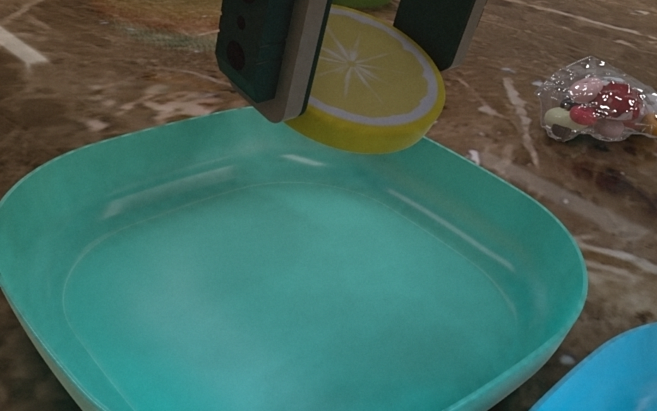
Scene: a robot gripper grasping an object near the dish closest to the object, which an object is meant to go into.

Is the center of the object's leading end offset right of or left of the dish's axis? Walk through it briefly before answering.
Bottom at (342, 87), dish at (295, 227)
Gap along the axis ≈ 28.1 mm
Pushed straight in, it lands at (333, 180)
Its miss has a component of 34.9 px right
Scale that way ≈ 3.77 px/mm
Offset = 34.9 / 3.77 = 9.3 mm
=> right

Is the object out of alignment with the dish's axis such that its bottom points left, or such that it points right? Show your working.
Bottom at (342, 87)
10 mm back along its center line: (353, 57)
If it were straight, that would be at (345, 51)
The difference has a component of 8.7 px right
At about 3.93 px/mm, that's 8.7 / 3.93 = 2.2 mm
Its back end leans asin(2.2 / 10) = 13° that way, so its bottom points left
=> left

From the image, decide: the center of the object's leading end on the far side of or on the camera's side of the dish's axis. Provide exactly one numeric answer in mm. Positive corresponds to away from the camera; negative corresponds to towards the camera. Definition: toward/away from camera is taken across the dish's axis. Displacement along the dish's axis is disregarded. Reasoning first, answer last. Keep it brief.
Bottom at (342, 87), dish at (295, 227)
Gap along the axis ≈ 28.1 mm
Pushed straight in, it lands at (333, 180)
Its miss has a component of 49.8 px away from the camera
Scale that way ≈ 1.98 px/mm
Offset = 49.8 / 1.98 = 25.2 mm
=> 25.2

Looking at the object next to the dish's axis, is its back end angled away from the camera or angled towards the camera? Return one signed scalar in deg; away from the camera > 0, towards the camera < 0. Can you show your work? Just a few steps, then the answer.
If it were straight, the object would be seen about 67° from end-on
It's seen about 54° from end-on
Its back end leans 67 - 54 = 13° towards the camera, so its bottom points away from the camera
=> -13

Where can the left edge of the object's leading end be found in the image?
(248, 62)

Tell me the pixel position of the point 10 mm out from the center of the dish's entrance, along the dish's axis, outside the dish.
(297, 193)

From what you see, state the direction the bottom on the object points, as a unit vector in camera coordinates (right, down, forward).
[-0.31, 0.68, 0.66]
